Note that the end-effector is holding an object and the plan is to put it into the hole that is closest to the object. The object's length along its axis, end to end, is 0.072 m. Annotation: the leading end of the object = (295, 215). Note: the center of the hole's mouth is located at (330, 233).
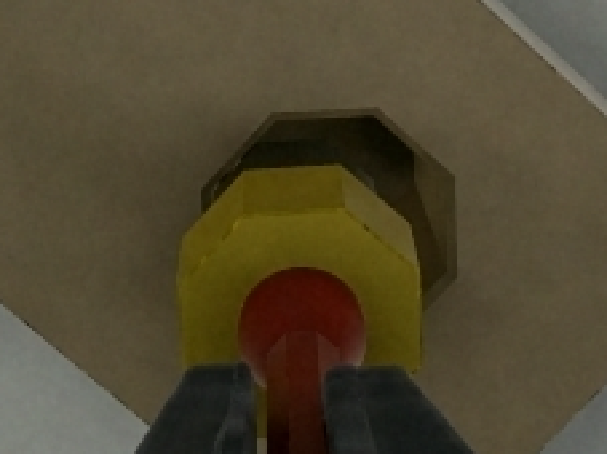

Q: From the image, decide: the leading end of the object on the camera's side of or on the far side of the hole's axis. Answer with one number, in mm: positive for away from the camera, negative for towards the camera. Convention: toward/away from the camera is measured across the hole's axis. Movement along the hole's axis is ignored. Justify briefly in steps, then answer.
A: Leading end at (295, 215), hole at (330, 233)
Gap along the axis ≈ 2.3 mm
Pushed straight in, it lands at (295, 209)
Its miss has a component of 29.4 px towards the camera
Scale that way ≈ 9.41 px/mm
Offset = 29.4 / 9.41 = 3.1 mm
So: -3.1
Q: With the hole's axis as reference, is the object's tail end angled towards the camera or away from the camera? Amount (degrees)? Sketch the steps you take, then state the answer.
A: Leading end at (295, 215)
50 mm back along its center line: (306, 423)
If it were straight, that would be at (315, 386)
The difference has a component of 35.4 px away from the camera
At about 12.27 px/mm, that's 35.4 / 12.27 = 2.9 mm
Its tail end leans asin(2.9 / 50) = 3° that way, so its leading end points towards the camera
So: Away, 3°
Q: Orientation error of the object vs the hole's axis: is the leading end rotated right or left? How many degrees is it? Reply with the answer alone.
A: Right, 1°
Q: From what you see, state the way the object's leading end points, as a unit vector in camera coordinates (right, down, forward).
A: [-0.05, -0.28, 0.96]
